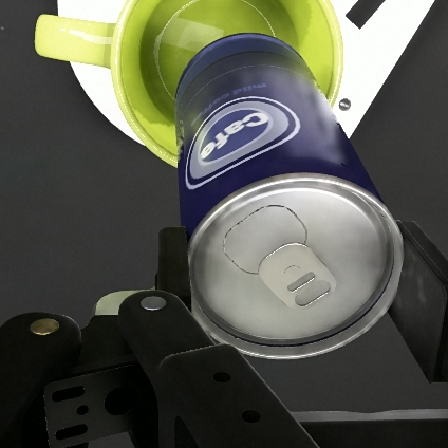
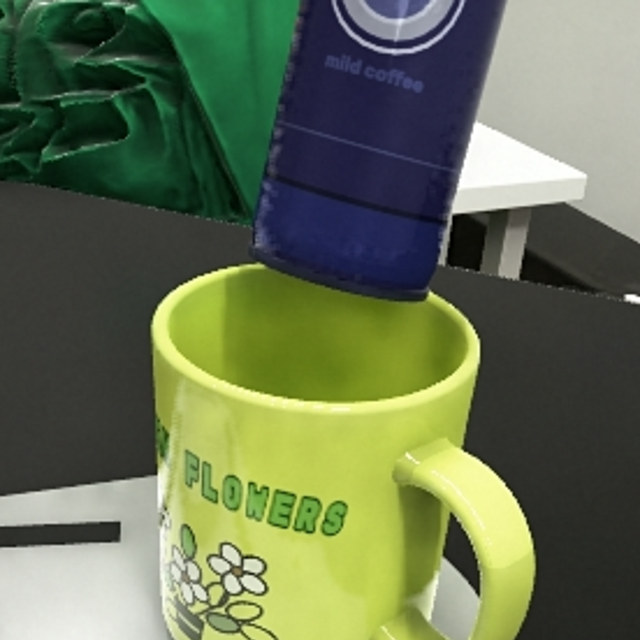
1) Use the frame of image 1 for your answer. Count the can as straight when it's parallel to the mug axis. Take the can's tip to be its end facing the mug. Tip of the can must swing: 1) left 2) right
2

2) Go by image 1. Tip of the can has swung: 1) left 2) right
1

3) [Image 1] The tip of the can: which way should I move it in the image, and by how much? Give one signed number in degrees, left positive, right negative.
-3°

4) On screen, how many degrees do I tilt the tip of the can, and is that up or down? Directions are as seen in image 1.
17°, down

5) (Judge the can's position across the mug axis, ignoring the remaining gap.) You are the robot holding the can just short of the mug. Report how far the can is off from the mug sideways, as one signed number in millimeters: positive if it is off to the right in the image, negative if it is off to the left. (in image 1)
+6.2 mm

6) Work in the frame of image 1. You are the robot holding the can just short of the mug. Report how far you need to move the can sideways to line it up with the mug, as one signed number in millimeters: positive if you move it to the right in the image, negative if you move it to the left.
-6.2 mm

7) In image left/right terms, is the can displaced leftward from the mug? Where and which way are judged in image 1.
No

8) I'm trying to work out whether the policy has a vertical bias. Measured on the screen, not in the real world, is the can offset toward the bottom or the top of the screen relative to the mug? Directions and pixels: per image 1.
Bottom
